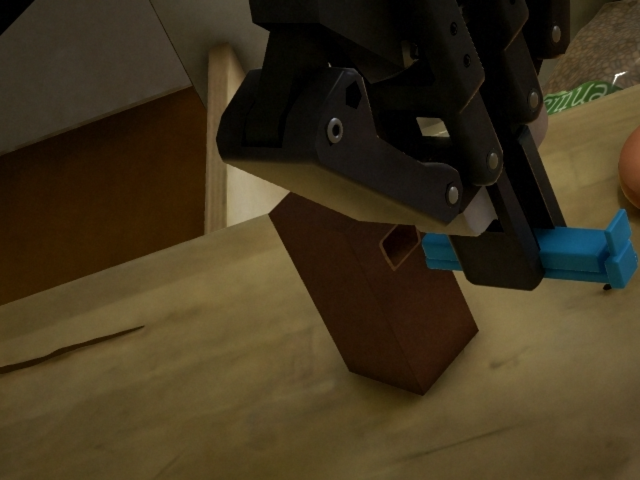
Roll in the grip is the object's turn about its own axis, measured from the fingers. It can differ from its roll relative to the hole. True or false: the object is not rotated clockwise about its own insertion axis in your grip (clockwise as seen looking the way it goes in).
False

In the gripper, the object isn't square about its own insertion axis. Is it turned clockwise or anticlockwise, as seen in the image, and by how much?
clockwise, 5°

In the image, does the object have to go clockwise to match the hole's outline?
No.

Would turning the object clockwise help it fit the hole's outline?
No.

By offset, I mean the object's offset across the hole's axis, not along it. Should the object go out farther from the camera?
No

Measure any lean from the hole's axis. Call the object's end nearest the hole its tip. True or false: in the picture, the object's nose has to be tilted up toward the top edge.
True

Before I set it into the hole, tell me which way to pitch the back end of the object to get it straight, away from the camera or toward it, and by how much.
Toward the camera by 7°

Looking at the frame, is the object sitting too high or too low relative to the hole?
Too high

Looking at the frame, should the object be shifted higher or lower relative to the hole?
Lower

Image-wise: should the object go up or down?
Down
